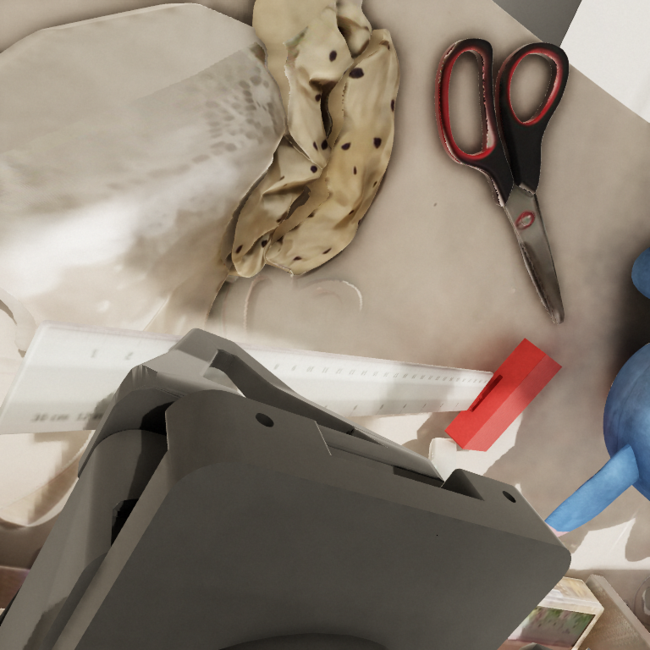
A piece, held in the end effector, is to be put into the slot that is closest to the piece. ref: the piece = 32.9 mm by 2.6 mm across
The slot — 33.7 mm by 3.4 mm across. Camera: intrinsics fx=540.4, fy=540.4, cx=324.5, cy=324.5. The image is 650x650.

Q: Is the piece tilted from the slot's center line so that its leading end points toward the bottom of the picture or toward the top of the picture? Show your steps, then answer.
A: Leading end at (479, 391)
50 mm back along its center line: (451, 390)
If it were straight, that would be at (452, 381)
The difference has a component of 9.2 px toward the bottom of the picture
At about 1.6 px/mm, that's 9.2 / 1.6 = 5.7 mm
Its rear end leans asin(5.7 / 50) = 7° that way, so its leading end points toward the top of the picture
=> up
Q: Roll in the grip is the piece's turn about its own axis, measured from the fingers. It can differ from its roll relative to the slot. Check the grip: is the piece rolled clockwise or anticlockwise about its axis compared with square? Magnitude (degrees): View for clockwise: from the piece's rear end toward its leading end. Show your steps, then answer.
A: Across its leading end, its midline runs from (465, 409) to (493, 372)
Square in the fingers, that would run from (465, 409) to (493, 372)
So it's rolled about 0°
=> 0°
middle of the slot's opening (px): (485, 393)
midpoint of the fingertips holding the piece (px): (186, 385)
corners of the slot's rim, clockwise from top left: (499, 374), (503, 377), (472, 412), (468, 409)
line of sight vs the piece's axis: 19°
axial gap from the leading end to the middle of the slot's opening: 8.5 mm
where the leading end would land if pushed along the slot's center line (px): (483, 393)
